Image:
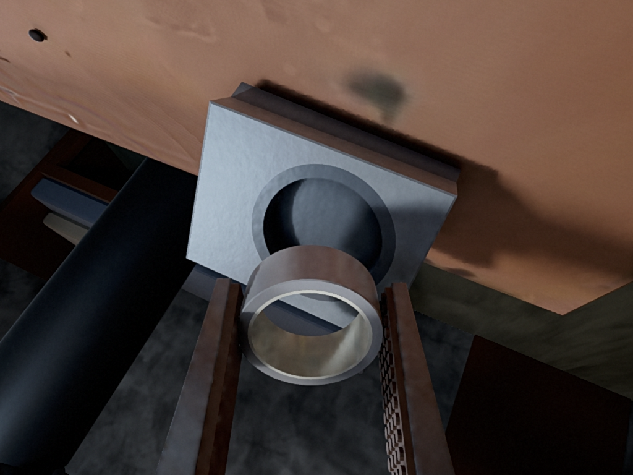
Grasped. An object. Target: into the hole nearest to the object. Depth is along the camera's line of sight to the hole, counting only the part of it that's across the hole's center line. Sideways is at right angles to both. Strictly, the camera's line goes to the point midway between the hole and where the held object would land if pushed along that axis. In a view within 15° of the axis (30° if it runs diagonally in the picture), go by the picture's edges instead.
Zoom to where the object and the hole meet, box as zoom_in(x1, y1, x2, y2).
zoom_in(170, 170, 450, 450)
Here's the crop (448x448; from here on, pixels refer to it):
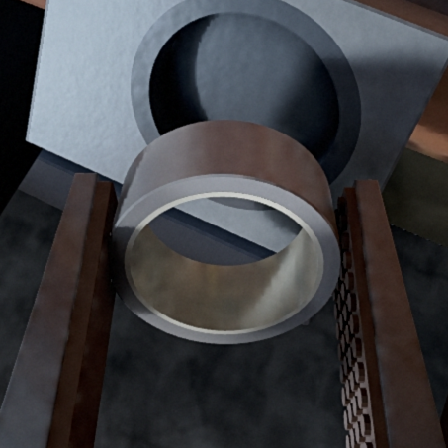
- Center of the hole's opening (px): (239, 108)
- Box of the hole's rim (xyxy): [149, 12, 338, 193]
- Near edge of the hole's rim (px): (287, 27)
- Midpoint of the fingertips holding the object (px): (226, 203)
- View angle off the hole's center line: 29°
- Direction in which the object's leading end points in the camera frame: [0.01, -0.53, 0.85]
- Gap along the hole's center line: 19.0 mm
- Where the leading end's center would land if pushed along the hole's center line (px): (249, 164)
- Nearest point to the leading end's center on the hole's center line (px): (214, 144)
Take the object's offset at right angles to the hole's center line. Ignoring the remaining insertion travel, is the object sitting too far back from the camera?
Yes.
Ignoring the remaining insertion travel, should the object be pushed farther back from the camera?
No.
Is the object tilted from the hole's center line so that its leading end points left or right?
Left
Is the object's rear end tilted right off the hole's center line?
Yes
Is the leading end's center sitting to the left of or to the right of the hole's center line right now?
Right
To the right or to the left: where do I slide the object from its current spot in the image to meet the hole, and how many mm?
To the left, 9.0 mm
